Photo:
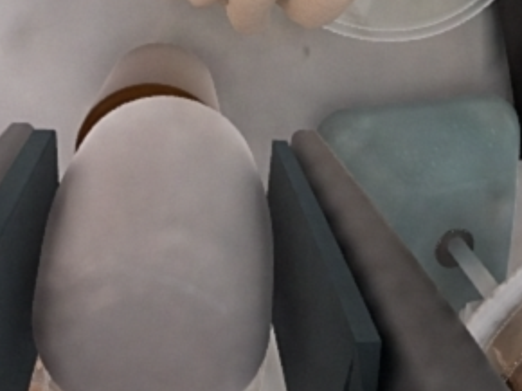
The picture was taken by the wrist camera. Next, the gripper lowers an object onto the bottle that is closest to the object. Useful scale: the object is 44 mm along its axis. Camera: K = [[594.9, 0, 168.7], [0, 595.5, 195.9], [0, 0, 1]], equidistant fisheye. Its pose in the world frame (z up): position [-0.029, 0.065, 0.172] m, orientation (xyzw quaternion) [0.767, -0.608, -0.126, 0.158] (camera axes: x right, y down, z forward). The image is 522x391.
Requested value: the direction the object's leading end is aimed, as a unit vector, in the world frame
[0.00, -0.03, -1.00]
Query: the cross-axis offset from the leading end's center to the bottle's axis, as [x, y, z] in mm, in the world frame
[-5.6, 1.5, 0.0]
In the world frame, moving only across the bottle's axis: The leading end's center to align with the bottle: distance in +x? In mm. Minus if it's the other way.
-5.6
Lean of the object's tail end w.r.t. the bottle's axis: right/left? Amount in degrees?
left, 1.7°
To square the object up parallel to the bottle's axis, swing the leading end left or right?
left
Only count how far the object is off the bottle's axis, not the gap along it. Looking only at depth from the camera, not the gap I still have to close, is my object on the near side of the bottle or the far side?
It's on the near side.
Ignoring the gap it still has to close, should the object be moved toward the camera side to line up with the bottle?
No
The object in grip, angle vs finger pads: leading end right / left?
right
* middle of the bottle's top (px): (152, 164)
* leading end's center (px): (164, 185)
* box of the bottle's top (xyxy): [79, 90, 225, 231]
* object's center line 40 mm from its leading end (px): (149, 337)
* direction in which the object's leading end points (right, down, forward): [0.03, -0.39, 0.92]
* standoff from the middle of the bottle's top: 23.6 mm
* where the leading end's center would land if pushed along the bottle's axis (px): (165, 139)
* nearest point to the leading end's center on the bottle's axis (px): (148, 214)
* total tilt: 1.7°
